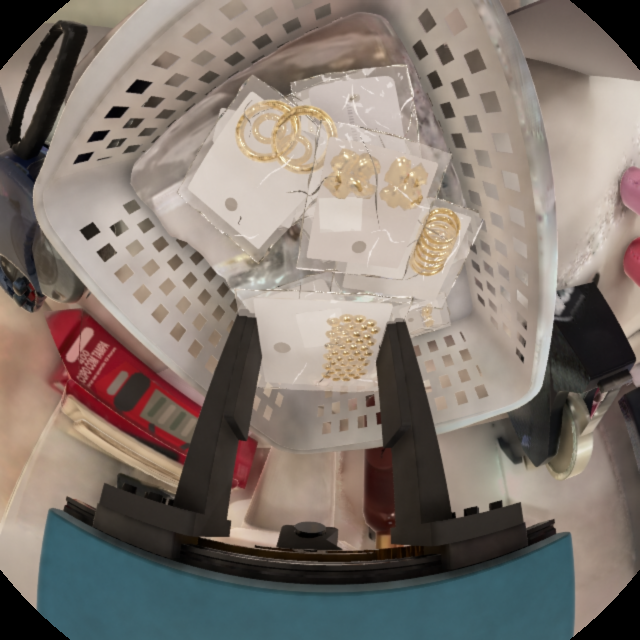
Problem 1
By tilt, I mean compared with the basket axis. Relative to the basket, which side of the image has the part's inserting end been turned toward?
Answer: Left
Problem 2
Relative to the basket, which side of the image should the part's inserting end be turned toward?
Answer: Right
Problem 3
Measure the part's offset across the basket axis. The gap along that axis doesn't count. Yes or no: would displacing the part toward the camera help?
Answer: Yes
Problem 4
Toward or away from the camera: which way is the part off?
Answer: Away from the camera
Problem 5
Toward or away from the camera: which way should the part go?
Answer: Toward the camera
